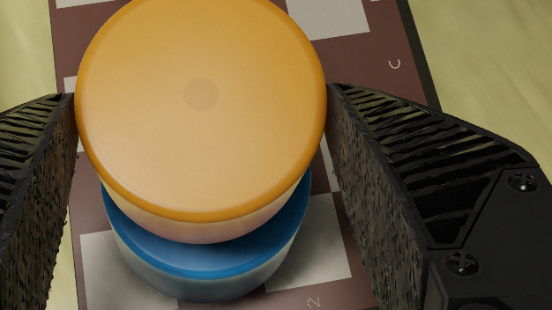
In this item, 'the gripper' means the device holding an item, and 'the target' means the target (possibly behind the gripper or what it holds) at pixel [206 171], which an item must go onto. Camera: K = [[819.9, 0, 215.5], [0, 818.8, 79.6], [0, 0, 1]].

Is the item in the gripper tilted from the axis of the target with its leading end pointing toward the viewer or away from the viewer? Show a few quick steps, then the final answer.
If it were straight, the item would be seen about 21° from end-on
It's seen about 15° from end-on
Its upper end leans 21 - 15 = 6° toward the viewer, so its leading end points away from the viewer
Answer: Away

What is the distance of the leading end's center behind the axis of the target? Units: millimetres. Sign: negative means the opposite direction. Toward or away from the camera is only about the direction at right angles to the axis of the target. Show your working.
Leading end at (200, 138), target at (206, 171)
Gap along the axis ≈ 4.2 mm
Pushed straight on, it lands at (200, 143)
Its miss has a component of 27.1 px away from the viewer
Scale that way ≈ 3.66 px/mm
Offset = 27.1 / 3.66 = 7.4 mm
Answer: +7.4

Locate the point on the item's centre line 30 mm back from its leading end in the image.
(201, 103)

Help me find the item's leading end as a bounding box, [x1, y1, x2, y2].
[94, 40, 305, 244]

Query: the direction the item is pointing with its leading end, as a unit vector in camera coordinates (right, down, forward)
[-0.02, 0.32, 0.95]

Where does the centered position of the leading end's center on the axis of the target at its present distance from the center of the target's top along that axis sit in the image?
(206, 165)

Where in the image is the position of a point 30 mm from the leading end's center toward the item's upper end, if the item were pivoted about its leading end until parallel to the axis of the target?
(201, 88)
